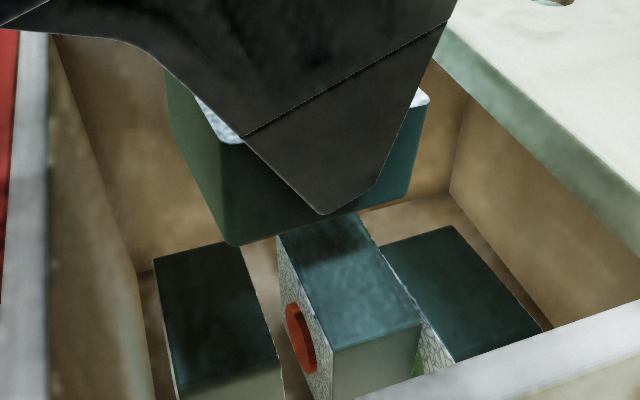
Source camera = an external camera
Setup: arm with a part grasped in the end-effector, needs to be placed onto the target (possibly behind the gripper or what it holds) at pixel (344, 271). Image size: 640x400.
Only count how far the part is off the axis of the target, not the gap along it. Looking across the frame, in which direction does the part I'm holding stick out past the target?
To the left.

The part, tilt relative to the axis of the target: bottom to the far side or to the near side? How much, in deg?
Near side, 1°

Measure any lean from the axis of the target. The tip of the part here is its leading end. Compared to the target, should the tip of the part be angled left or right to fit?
Right.

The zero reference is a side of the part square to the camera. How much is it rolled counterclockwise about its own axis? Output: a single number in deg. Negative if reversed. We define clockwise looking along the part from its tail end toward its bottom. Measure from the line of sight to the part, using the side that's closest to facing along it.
25

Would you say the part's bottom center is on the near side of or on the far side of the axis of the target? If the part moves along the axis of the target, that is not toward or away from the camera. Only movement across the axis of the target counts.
Far side

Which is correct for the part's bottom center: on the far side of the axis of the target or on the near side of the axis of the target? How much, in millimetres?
Far side, 6.1 mm

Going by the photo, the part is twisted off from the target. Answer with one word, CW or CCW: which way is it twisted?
CCW

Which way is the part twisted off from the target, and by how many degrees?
Counterclockwise, 5°
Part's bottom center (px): (283, 166)
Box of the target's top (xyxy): [274, 207, 425, 353]
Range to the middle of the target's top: 12.9 cm
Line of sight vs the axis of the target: 40°
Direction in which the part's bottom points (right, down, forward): [-0.08, 0.74, 0.67]
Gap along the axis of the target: 25.9 mm
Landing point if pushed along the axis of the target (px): (289, 252)
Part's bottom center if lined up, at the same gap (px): (347, 185)
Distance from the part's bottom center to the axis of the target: 13.9 mm
